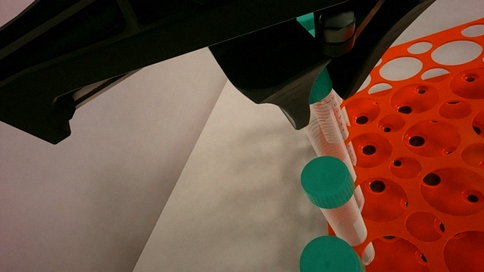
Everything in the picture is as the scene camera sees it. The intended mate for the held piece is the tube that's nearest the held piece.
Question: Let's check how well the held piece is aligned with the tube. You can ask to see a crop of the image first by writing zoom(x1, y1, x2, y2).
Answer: zoom(270, 40, 370, 140)
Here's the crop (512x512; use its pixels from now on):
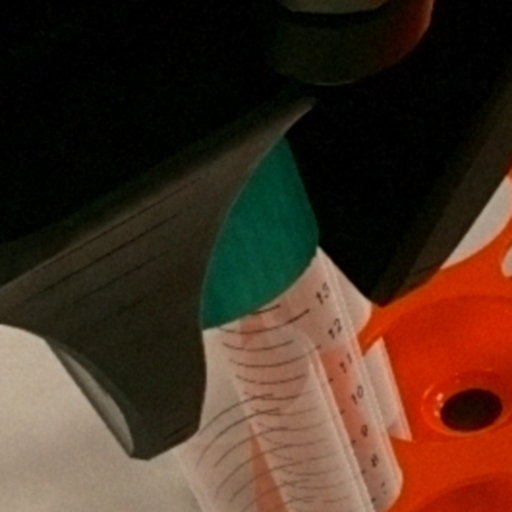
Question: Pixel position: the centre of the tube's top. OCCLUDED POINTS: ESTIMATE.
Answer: (232, 379)
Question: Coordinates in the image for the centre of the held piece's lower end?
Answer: (207, 263)
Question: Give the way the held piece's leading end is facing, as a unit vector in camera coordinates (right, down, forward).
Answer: [0.42, 0.69, 0.59]
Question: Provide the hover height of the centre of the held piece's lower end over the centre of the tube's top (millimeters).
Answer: 11.6 mm
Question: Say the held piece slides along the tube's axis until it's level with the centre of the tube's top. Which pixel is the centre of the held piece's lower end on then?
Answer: (240, 345)
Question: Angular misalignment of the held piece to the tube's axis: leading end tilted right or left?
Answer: Left
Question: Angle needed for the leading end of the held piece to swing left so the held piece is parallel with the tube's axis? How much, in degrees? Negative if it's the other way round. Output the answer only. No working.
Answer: -2
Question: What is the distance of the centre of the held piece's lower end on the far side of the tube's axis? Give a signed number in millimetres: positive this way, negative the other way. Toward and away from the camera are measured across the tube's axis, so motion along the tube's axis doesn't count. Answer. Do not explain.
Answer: +4.3
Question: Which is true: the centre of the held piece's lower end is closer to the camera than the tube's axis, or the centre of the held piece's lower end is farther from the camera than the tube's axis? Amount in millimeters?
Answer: Farther, 4.3 mm
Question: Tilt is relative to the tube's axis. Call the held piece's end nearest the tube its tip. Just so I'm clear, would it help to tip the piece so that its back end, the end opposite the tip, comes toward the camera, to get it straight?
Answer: Yes
